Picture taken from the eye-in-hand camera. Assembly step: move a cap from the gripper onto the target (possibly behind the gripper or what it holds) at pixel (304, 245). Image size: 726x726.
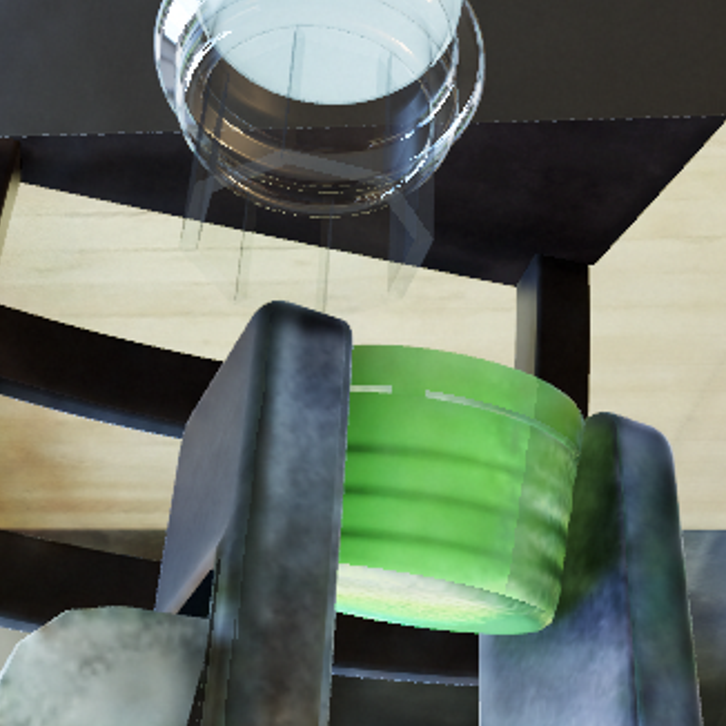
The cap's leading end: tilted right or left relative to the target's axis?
Right
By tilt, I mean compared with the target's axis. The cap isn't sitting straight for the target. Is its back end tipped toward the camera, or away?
Away
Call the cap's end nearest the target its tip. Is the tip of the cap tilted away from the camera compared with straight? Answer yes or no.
no
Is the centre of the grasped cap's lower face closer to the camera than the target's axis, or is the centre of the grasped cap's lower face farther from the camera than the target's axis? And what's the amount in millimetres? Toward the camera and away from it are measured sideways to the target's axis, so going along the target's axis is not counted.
9.9 mm farther
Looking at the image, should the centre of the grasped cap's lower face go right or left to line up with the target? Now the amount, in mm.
11.0 mm left
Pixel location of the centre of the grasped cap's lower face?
[431, 401]
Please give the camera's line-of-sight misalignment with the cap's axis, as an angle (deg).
72
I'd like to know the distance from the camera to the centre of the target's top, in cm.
9.7 cm
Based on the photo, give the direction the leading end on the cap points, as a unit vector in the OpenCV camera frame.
[0.17, -0.96, 0.24]
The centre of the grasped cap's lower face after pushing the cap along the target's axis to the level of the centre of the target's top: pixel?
[432, 327]
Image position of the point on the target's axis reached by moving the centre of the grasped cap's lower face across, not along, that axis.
[298, 321]
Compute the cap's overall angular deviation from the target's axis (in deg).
18
